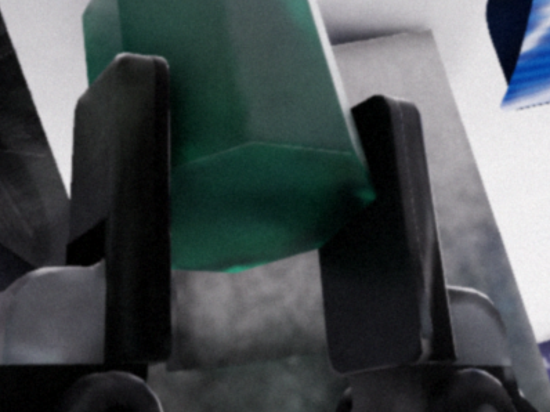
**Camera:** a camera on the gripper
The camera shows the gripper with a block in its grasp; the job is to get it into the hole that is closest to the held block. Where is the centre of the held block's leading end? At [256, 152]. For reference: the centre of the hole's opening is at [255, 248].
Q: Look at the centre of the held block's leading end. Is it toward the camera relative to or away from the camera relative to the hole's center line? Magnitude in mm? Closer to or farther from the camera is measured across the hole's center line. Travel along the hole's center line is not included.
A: Away, 2.3 mm
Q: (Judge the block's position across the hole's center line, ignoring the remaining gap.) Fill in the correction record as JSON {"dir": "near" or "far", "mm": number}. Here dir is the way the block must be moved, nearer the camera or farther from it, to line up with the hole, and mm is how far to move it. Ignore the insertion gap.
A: {"dir": "near", "mm": 2.3}
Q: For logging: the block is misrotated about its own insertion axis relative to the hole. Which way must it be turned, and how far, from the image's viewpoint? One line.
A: clockwise 3 degrees
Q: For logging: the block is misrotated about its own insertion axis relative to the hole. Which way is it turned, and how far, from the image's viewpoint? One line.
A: counterclockwise 3 degrees
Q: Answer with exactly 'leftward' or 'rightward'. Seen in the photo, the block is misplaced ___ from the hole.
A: rightward
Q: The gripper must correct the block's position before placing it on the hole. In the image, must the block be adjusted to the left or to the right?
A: To the left
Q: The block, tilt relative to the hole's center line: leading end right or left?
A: Right
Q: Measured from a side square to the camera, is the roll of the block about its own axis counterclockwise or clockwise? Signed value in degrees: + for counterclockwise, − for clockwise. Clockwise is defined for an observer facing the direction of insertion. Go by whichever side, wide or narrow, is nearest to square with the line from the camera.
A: -21
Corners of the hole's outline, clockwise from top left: [150, 169], [332, 138], [378, 341], [165, 377]
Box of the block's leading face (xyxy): [189, 42, 335, 278]
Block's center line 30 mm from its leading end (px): [193, 66]
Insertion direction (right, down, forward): [0.13, 0.60, 0.79]
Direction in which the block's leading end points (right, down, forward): [0.33, 0.55, 0.77]
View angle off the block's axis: 31°
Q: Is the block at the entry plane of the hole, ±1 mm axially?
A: No
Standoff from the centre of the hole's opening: 35.1 mm
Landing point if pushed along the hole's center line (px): [274, 232]
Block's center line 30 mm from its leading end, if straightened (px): [234, 54]
